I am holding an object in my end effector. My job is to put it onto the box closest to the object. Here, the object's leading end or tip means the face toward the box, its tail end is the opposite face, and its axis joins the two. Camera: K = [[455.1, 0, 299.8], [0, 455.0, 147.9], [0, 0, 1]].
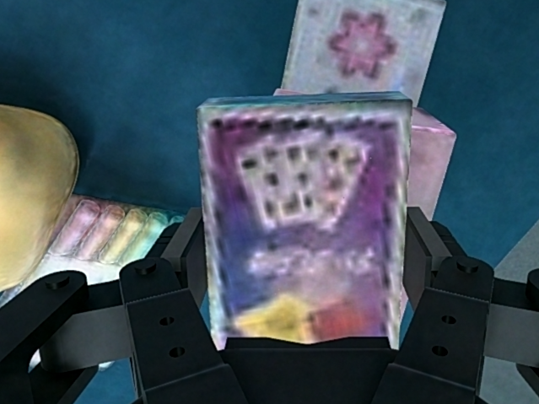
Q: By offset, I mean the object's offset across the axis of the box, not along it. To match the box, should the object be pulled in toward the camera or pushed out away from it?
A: Pushed out

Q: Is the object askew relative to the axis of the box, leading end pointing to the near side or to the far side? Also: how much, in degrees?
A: 1 degree to the far side

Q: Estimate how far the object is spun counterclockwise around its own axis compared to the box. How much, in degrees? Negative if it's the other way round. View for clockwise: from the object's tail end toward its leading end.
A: 11

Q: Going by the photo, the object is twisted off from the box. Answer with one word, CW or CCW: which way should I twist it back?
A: CW

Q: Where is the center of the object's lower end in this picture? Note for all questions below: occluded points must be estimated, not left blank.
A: (304,227)

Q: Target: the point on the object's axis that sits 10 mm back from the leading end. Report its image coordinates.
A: (304,240)

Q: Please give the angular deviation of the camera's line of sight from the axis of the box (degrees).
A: 28

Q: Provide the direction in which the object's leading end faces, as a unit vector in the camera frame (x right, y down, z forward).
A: [0.00, -0.25, 0.97]

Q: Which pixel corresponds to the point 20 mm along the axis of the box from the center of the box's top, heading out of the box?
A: (328,280)

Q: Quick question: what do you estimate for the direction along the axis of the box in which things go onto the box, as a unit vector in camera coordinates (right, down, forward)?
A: [0.02, -0.26, 0.96]

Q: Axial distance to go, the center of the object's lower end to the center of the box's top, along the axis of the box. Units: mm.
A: 3 mm

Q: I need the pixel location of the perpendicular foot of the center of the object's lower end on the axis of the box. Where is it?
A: (326,253)

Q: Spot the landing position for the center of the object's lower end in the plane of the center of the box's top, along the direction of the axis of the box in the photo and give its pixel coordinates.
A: (304,224)
